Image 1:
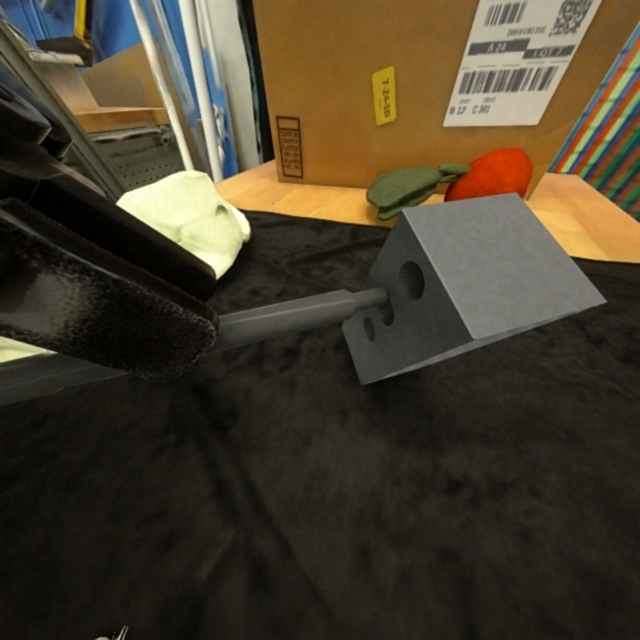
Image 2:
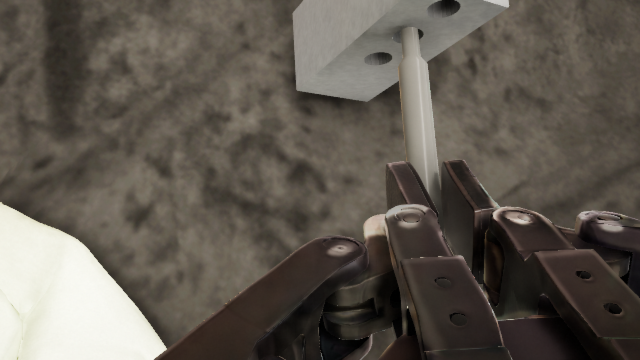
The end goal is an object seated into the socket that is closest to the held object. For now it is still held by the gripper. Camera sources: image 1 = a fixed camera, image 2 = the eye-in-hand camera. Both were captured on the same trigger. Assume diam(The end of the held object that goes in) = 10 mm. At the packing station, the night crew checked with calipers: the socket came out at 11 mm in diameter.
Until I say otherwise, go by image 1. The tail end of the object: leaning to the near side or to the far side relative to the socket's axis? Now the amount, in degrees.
1° to the far side
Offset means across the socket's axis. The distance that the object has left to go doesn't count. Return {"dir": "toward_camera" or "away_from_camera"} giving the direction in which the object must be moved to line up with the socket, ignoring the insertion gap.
{"dir": "away_from_camera"}
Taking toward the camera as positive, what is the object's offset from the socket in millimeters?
4 mm
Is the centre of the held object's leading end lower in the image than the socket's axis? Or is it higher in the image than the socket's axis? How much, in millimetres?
5 mm higher
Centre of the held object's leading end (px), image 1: (382, 295)
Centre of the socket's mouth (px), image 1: (385, 310)
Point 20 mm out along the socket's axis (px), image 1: (331, 323)
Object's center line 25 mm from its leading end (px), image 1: (310, 312)
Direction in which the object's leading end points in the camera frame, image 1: [0.96, -0.23, 0.17]
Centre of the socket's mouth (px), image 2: (407, 36)
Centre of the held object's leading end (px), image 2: (409, 31)
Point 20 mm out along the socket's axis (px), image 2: (413, 87)
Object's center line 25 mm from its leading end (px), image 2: (415, 98)
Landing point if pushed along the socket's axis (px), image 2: (408, 27)
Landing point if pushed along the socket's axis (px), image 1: (386, 295)
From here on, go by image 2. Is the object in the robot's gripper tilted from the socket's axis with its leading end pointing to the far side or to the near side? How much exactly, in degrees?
1° to the near side
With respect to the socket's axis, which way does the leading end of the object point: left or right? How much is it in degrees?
1° right
